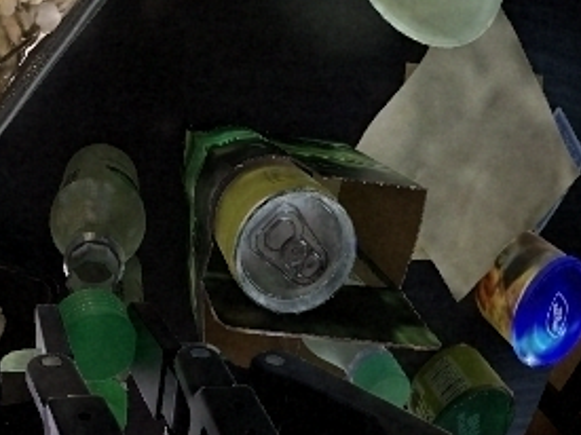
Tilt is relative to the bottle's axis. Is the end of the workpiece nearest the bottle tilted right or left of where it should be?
left
